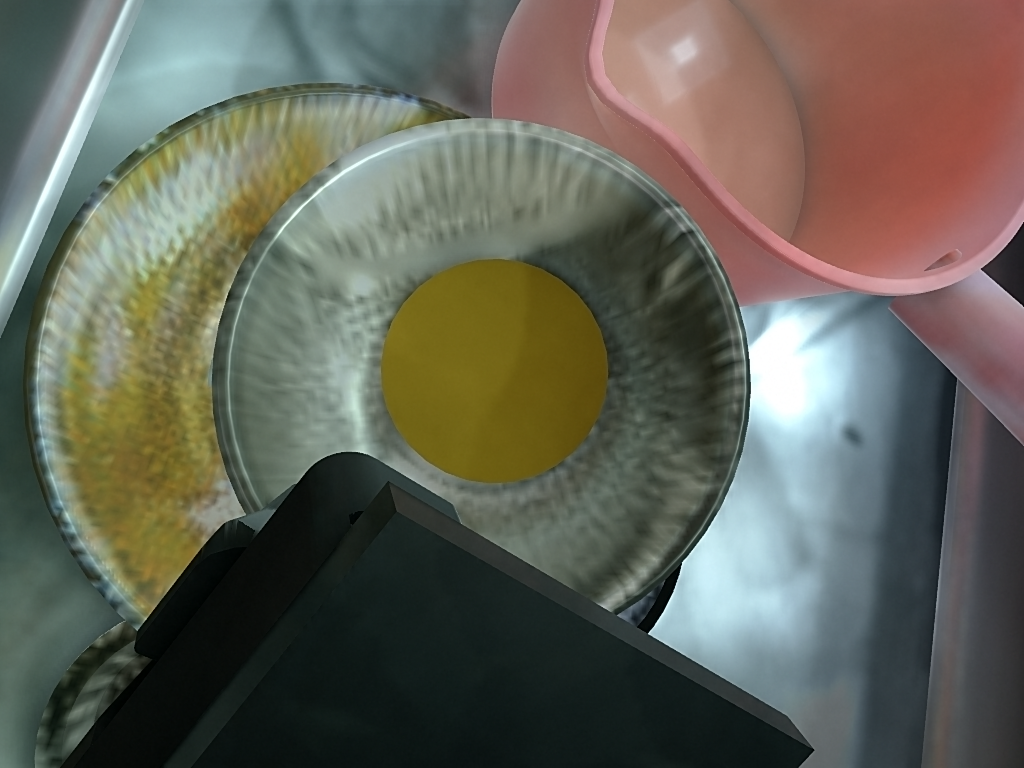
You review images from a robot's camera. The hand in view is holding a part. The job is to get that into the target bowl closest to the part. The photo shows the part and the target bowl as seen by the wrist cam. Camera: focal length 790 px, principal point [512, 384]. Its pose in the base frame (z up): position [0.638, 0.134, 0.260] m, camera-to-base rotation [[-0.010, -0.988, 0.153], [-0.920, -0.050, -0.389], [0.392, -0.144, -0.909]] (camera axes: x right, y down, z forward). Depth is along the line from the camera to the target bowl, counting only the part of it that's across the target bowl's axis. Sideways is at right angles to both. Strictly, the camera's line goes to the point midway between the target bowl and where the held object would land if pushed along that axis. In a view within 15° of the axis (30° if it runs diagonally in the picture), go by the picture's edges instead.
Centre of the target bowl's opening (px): [386, 378]
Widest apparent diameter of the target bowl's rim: 608 px
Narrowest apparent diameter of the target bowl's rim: 585 px
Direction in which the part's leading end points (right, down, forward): [-0.03, 0.14, 0.99]
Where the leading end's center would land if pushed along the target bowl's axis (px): [469, 405]
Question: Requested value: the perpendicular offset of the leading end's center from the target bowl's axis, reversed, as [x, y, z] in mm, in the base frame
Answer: [6.4, 24.5, 0.0]
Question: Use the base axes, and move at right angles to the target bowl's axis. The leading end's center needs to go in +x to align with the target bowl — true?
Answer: Yes
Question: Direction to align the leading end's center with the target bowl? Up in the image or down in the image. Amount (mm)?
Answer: 16.5 mm up
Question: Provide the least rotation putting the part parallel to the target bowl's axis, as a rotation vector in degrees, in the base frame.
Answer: [22, 1, 0]
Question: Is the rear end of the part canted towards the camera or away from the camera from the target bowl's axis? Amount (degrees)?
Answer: 20 degrees towards
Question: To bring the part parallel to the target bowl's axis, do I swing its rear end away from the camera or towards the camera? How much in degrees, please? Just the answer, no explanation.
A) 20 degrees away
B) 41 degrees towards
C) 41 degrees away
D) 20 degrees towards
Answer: A
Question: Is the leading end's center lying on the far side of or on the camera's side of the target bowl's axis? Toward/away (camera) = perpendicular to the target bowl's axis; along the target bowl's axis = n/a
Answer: Far side
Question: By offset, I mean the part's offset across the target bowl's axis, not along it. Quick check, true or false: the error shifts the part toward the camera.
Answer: False
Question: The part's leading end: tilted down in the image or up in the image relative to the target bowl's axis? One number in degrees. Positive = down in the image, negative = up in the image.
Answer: 9
